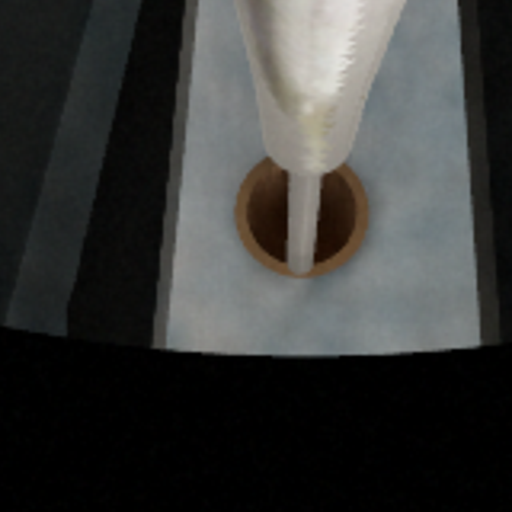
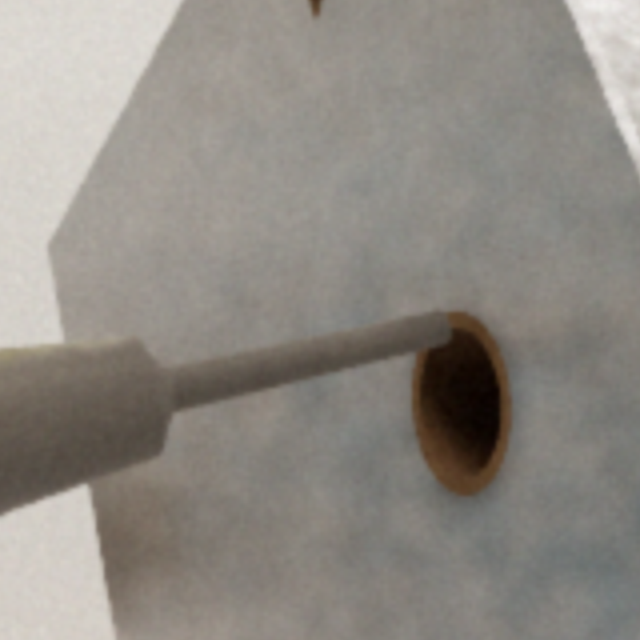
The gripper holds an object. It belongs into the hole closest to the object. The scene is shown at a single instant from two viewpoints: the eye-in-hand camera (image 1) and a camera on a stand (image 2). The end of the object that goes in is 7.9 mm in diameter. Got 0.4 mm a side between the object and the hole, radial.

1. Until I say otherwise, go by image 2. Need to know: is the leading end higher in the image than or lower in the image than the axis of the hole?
Higher
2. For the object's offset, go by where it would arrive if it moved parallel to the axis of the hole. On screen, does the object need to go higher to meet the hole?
No
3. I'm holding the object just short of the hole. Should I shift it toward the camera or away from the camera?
I should shift it away from the camera.
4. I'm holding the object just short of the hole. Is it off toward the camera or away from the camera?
It's off toward the camera.
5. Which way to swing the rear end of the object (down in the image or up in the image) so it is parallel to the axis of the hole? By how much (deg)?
10° up
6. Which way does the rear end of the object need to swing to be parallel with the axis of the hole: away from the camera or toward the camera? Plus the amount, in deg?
5° toward
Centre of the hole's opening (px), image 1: [301, 211]
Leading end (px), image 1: [299, 262]
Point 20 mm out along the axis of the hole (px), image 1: [308, 117]
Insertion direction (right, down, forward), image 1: [-0.03, 0.52, 0.86]
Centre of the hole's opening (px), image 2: [458, 402]
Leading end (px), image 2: [442, 327]
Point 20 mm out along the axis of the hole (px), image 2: [135, 421]
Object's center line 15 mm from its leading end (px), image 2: [195, 383]
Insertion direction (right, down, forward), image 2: [0.86, 0.05, 0.50]
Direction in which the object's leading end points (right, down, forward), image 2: [0.88, -0.13, 0.45]
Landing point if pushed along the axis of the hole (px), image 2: [475, 326]
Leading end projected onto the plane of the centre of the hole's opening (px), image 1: [299, 271]
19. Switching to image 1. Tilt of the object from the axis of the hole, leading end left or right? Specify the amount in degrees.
0°
